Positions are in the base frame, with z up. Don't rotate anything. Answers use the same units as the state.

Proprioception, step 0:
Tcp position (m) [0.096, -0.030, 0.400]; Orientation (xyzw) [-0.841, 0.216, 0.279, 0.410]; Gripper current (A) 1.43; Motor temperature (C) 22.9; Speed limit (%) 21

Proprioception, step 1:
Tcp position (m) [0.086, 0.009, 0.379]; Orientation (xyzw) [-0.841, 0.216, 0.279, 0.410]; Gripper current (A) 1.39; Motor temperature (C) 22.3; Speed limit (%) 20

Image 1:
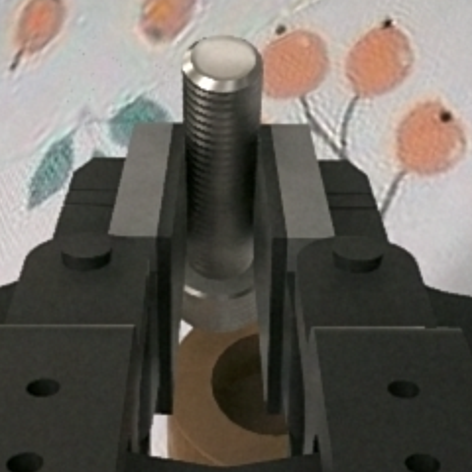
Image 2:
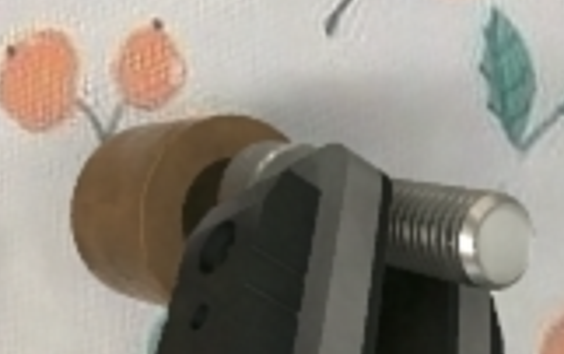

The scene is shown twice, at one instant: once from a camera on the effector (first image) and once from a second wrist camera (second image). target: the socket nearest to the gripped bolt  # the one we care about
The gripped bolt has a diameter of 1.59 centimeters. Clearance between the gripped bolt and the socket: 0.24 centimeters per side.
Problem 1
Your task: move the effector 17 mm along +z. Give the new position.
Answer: [0.086, 0.009, 0.396]
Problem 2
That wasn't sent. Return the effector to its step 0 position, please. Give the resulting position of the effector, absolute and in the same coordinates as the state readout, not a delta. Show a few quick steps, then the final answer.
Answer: Now at [0.086, 0.009, 0.379]
Move by [0.010, -0.039, 0.021]
x: 0.086 + 0.010 = 0.096
y: 0.009 - 0.039 = -0.030
z: 0.379 + 0.021 = 0.400
Answer: [0.096, -0.030, 0.400]
